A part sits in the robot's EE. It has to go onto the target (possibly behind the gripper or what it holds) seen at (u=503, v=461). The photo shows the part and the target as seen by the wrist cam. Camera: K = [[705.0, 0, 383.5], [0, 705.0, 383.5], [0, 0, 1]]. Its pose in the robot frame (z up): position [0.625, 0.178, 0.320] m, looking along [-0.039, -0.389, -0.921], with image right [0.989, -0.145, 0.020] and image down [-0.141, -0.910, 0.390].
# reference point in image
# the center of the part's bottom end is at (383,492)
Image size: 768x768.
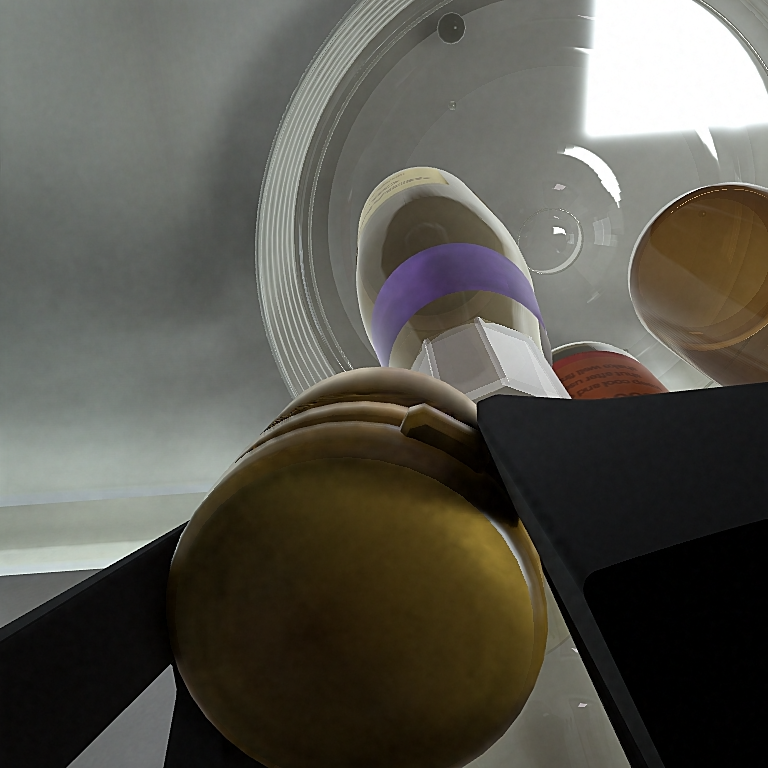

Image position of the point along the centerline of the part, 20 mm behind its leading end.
(367,561)
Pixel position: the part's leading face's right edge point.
(513,470)
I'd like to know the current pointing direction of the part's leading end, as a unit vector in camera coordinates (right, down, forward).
[0.09, -0.20, 0.98]
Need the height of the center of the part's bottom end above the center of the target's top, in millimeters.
17.7
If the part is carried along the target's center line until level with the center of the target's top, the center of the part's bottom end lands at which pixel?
(381,431)
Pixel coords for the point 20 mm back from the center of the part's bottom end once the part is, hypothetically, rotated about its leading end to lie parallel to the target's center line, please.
(387,594)
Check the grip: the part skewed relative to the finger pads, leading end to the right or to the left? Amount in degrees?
1.2 degrees right
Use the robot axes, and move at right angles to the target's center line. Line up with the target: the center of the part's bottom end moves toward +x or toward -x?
+x
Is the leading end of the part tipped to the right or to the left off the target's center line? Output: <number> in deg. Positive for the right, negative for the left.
3.6
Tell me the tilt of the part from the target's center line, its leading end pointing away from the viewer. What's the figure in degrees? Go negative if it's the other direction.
12.1
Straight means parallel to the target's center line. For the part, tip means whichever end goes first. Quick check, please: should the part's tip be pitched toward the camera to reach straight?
Yes
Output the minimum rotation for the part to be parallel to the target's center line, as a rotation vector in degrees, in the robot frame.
[12, 4, 0]
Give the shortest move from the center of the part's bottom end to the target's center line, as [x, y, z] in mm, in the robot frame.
[18.1, -8.1, 0.0]
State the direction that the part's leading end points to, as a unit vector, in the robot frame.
[0.08, -0.21, -0.98]
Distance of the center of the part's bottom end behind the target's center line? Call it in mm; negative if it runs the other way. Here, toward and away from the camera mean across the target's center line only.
-9.3
